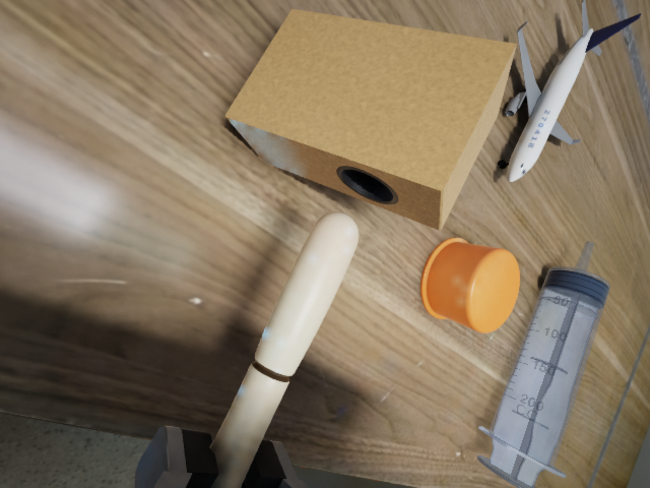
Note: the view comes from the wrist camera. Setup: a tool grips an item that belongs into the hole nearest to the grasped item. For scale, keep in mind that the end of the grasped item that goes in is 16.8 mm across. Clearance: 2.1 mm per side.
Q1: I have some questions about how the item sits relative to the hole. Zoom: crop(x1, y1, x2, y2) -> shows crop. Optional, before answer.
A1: crop(210, 140, 490, 420)
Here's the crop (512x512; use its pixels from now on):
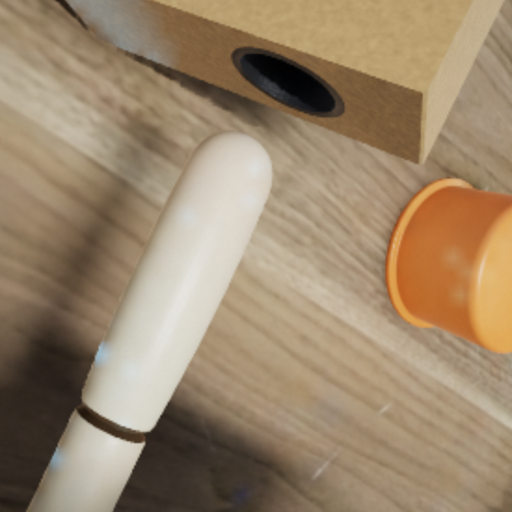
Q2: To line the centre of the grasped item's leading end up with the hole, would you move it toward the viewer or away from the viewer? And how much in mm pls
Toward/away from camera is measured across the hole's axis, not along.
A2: 5.5 mm away
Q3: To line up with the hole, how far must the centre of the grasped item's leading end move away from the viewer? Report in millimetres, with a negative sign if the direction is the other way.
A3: 5.5
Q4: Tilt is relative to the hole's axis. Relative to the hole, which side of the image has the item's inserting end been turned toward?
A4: Left
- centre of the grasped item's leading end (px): [247, 136]
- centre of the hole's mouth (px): [287, 84]
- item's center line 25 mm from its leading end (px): [189, 258]
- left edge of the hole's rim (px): [240, 59]
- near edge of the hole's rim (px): [296, 67]
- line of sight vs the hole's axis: 70.4 degrees
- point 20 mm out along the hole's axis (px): [239, 171]
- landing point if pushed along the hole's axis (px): [283, 70]
